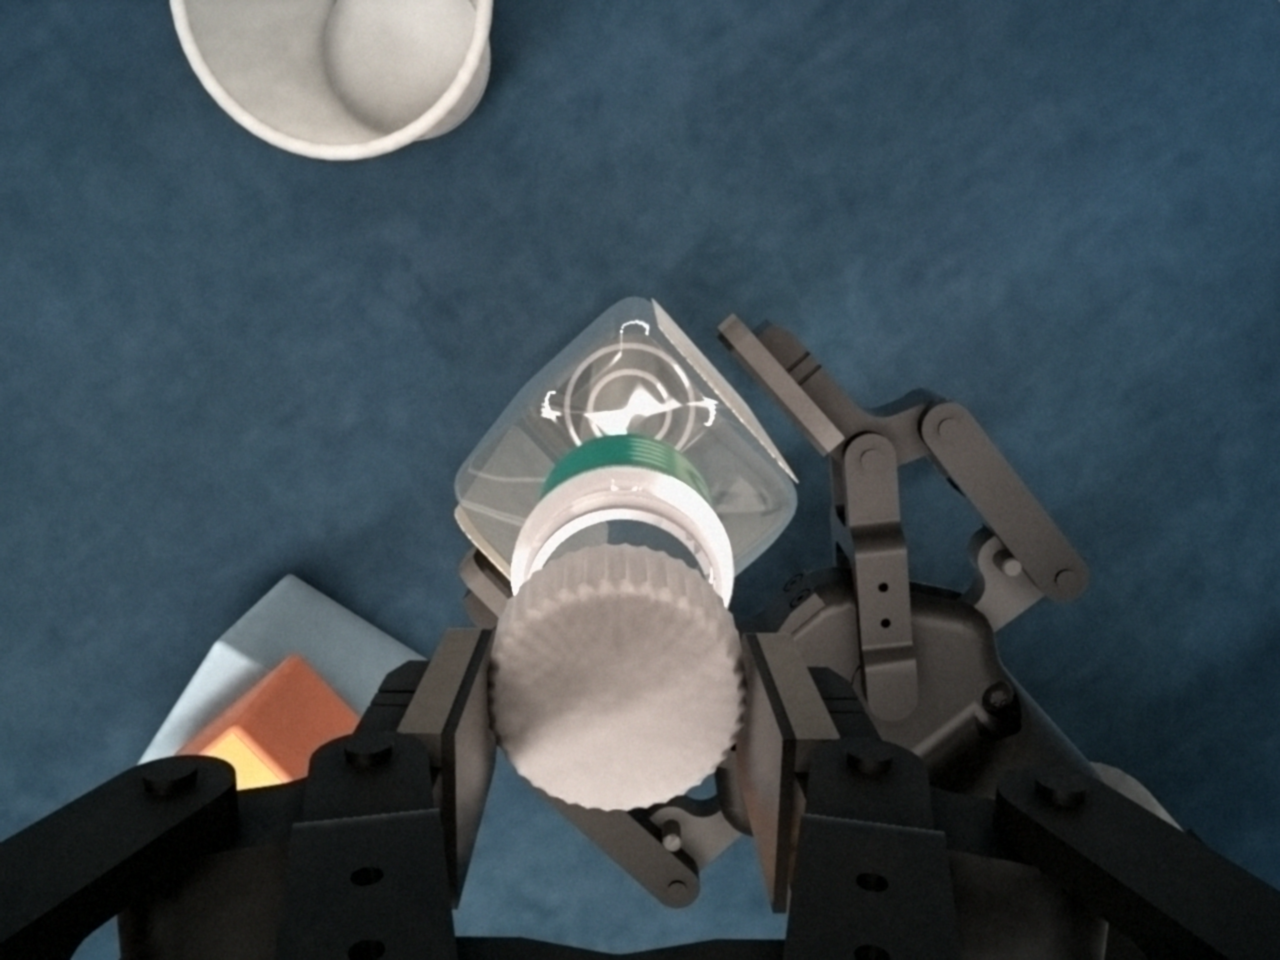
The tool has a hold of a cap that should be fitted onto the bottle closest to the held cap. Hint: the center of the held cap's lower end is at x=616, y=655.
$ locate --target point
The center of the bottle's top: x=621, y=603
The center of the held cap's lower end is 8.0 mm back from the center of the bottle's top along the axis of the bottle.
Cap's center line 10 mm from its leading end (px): x=616, y=689
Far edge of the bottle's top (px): x=616, y=694
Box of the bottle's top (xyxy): [524, 510, 718, 693]
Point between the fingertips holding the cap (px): x=618, y=709
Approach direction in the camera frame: [0.00, -0.22, 0.98]
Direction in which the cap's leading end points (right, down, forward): [-0.02, -0.32, 0.95]
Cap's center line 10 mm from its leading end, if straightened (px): x=614, y=682
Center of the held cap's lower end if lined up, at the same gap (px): x=620, y=621
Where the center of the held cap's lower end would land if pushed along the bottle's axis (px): x=617, y=635
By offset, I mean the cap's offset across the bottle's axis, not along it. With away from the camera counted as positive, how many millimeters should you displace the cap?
-5.4 mm
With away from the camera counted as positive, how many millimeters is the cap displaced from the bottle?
5.4 mm
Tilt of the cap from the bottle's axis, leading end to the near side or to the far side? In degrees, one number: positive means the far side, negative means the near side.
-6
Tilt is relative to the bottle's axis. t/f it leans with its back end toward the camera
false
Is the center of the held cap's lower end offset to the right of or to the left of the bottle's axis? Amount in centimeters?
Left, 0.04 cm
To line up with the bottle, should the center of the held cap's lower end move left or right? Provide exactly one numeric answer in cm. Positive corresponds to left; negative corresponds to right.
-0.04
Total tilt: 6°
